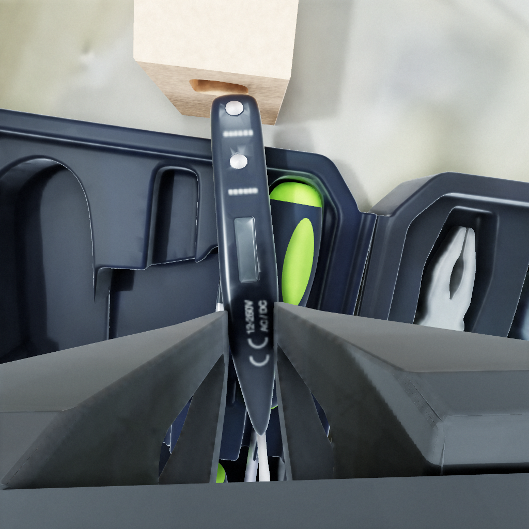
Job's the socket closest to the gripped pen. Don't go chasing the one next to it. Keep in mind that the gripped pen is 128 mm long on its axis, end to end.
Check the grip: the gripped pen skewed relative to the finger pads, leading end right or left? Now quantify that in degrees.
Left, 4°
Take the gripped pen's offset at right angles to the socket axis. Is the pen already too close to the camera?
Yes
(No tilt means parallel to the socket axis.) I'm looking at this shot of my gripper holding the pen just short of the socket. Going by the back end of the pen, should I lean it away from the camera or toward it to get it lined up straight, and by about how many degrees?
Away from the camera, 8°
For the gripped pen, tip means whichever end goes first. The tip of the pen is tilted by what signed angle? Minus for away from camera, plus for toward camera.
-8°
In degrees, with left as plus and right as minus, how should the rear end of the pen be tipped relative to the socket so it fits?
+9°
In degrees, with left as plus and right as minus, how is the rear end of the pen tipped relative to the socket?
-9°
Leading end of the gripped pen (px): [233, 97]
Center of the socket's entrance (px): [219, 89]
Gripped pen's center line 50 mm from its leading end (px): [247, 264]
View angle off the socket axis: 74°
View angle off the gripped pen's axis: 67°
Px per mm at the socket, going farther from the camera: 1.1
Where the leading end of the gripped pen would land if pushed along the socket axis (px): [234, 86]
